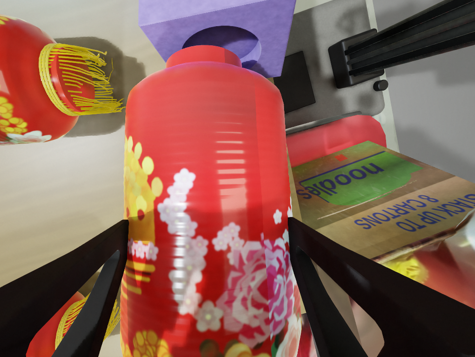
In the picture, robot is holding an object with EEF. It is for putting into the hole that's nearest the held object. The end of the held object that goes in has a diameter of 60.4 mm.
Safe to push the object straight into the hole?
No. Tilt the object's back end 2.9° toward the viewer, pivoting on its leading end. Move the object 13.3 mm to the right and 5.0 mm away from the viewer. Then slide it straight in.
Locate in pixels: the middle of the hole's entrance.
(221, 56)
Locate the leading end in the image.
(204, 68)
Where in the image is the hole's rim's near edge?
(221, 25)
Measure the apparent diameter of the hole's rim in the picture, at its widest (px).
81
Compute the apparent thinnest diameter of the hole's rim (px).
52
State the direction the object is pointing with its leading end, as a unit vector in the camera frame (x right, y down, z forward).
[-0.04, -0.99, 0.13]
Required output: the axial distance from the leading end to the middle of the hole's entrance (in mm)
12.2
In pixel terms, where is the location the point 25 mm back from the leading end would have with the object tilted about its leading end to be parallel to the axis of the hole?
(205, 99)
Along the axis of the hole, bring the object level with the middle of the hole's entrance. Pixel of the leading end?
(203, 53)
